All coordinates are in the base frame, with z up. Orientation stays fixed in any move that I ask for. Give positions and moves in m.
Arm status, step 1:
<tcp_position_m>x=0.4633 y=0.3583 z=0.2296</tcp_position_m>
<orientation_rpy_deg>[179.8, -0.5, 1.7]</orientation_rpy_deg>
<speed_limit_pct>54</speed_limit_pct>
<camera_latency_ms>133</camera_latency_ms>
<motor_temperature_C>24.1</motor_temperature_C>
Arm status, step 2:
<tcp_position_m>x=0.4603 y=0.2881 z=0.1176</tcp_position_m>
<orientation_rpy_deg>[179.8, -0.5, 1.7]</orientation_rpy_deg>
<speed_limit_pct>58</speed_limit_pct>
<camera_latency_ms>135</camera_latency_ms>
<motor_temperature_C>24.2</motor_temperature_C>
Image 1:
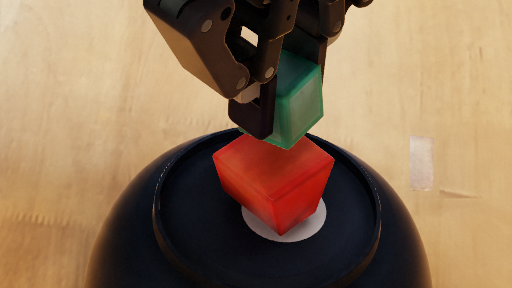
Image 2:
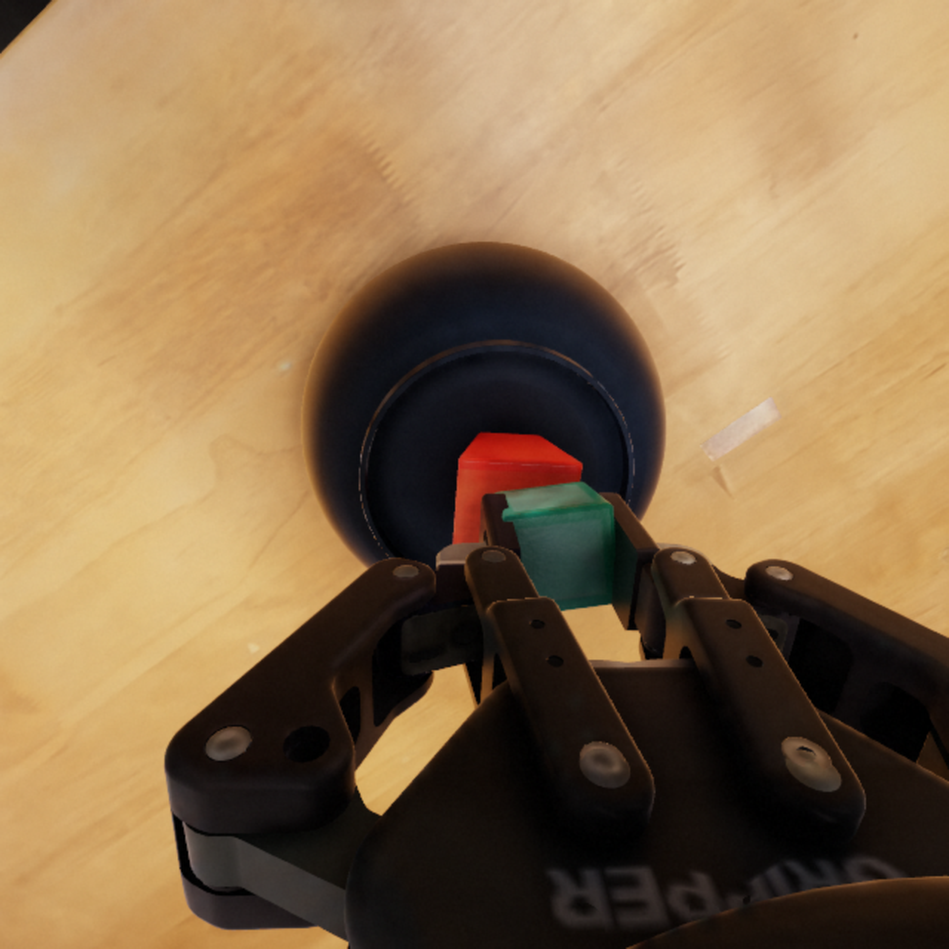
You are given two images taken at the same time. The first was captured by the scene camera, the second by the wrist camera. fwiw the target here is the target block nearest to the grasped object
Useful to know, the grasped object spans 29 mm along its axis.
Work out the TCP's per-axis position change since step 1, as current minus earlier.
x=-0.0030 y=-0.0702 z=-0.1120
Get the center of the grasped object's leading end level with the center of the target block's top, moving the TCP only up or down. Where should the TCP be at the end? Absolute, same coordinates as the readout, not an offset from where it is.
x=0.4603 y=0.2881 z=0.1031
